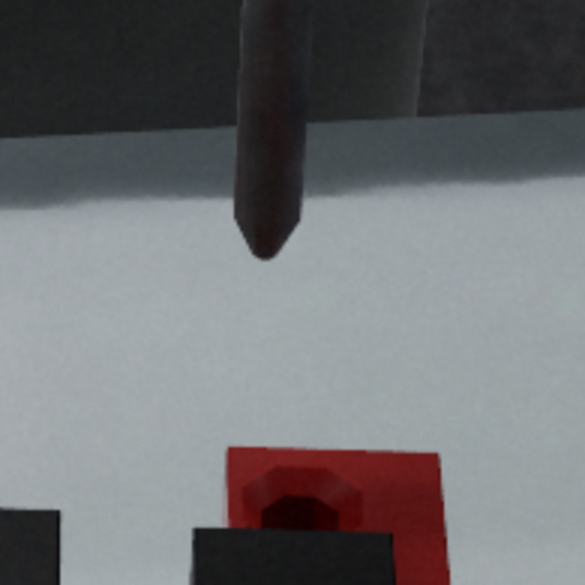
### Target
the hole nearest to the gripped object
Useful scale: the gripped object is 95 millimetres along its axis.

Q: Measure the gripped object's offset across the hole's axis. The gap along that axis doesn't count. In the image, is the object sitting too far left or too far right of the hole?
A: Left

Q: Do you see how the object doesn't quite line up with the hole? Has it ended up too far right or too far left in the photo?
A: It's ended up too far left.

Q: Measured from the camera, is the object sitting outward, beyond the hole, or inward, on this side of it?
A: Outward

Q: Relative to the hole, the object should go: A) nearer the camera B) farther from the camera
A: A
